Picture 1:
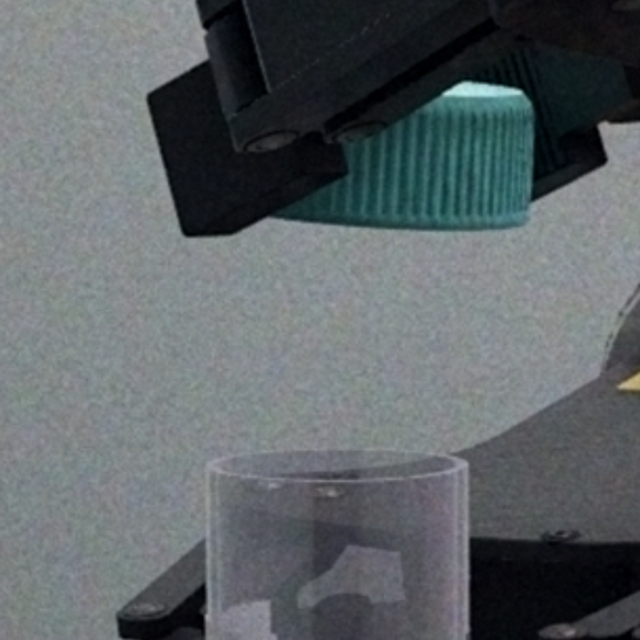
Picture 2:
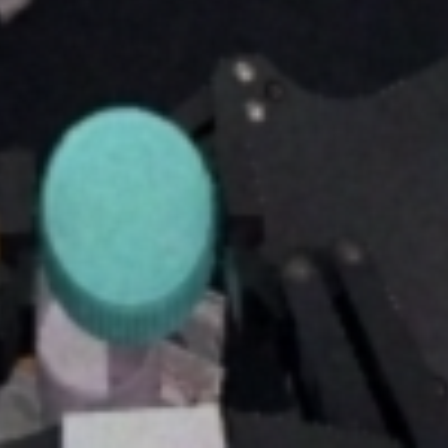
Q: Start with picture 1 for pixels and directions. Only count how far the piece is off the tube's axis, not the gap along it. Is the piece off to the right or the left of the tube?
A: It's off to the right.

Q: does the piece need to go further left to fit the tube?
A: yes

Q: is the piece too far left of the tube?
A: no

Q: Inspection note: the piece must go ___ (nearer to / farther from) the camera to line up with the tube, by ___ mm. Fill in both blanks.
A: Nearer to, 5.4 mm

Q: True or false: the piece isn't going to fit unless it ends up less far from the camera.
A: True

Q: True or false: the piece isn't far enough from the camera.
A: False

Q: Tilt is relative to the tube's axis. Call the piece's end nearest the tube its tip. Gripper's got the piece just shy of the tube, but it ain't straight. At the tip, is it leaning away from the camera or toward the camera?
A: Away

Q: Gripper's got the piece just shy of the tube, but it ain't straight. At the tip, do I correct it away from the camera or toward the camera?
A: Toward

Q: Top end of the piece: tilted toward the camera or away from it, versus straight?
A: Toward

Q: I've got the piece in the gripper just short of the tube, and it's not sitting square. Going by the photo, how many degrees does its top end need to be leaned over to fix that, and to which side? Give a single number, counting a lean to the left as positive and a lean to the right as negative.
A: 4°

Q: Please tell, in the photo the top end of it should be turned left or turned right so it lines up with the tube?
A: left

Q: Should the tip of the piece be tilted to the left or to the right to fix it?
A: The tip should be tilted to the right.
